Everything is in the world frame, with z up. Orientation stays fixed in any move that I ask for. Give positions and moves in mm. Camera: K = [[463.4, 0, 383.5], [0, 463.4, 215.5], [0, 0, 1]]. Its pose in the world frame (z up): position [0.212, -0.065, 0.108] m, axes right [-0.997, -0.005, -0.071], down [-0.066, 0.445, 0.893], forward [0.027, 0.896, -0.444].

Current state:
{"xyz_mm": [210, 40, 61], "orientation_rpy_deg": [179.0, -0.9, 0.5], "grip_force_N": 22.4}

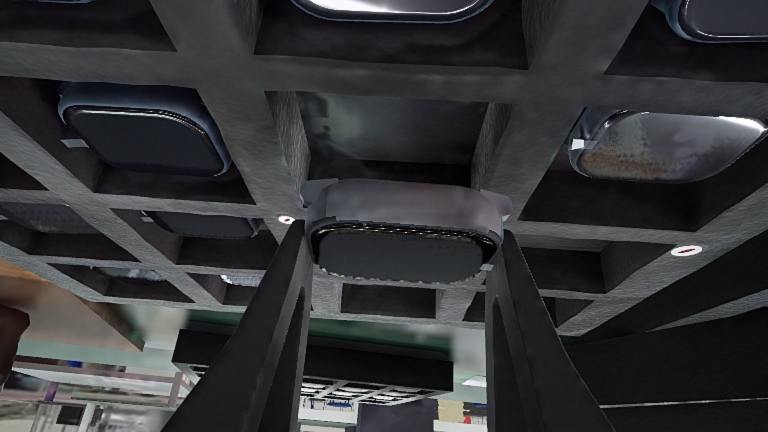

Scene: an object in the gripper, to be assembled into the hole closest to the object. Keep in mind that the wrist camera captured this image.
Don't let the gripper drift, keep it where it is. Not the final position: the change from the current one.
[0, 0, 0]

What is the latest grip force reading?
22.4 N
